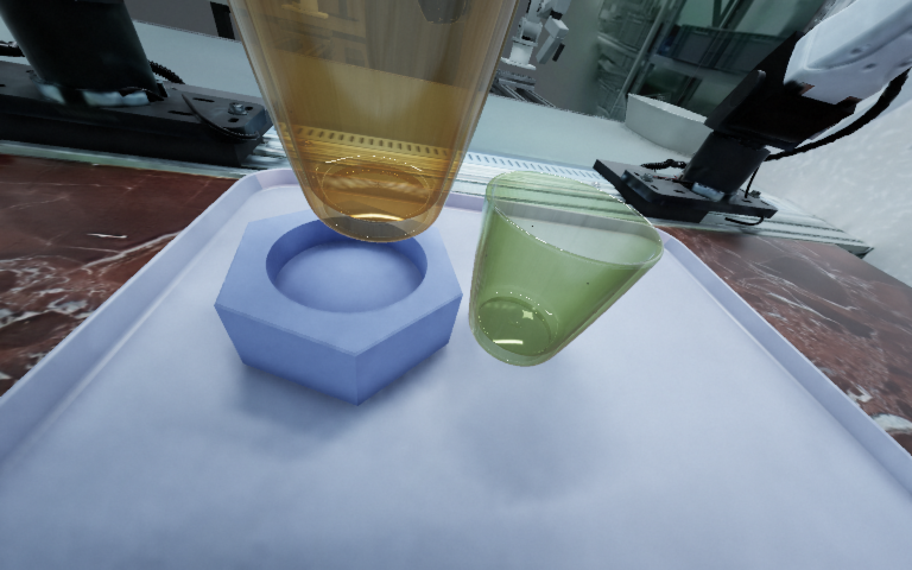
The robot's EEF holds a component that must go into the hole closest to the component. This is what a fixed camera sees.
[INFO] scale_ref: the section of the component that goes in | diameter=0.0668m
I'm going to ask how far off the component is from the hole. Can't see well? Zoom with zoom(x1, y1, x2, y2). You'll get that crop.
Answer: zoom(70, 0, 580, 510)
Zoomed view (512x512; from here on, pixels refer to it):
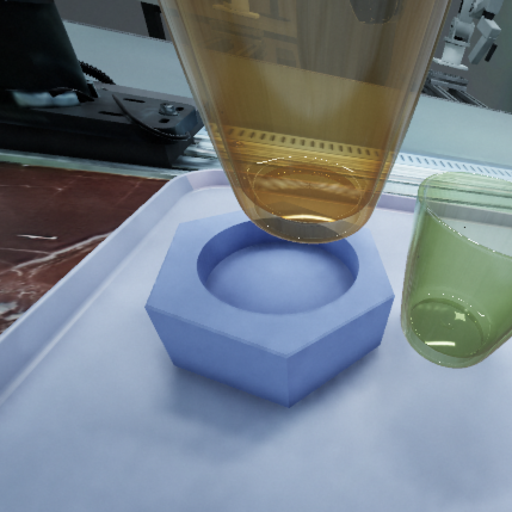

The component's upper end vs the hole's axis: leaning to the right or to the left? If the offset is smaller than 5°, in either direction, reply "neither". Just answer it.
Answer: neither

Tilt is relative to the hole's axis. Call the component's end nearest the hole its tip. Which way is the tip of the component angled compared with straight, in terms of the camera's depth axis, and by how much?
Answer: Away from the camera, 8°

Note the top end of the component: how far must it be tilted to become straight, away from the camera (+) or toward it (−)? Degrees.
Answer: 8°

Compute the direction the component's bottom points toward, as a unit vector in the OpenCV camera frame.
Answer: [-0.20, 0.63, 0.75]

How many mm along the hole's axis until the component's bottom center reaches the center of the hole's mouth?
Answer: 15.0 mm

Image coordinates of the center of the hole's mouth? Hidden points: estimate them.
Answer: [284, 257]

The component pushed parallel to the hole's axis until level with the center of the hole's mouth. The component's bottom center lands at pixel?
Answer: [308, 229]

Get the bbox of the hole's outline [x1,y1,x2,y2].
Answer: [197, 217, 359, 314]

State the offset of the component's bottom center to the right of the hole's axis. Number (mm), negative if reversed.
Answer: 11.6

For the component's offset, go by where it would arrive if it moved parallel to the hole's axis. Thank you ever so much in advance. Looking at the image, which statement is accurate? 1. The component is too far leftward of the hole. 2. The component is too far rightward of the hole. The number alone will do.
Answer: 2

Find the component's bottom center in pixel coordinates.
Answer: [309, 203]

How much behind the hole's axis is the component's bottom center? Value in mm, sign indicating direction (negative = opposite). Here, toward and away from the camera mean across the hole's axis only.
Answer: 23.9

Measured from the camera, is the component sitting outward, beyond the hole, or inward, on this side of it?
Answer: Outward

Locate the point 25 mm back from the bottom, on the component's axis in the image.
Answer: [309, 155]

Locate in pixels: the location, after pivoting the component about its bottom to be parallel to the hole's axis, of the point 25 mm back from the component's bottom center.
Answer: [310, 151]
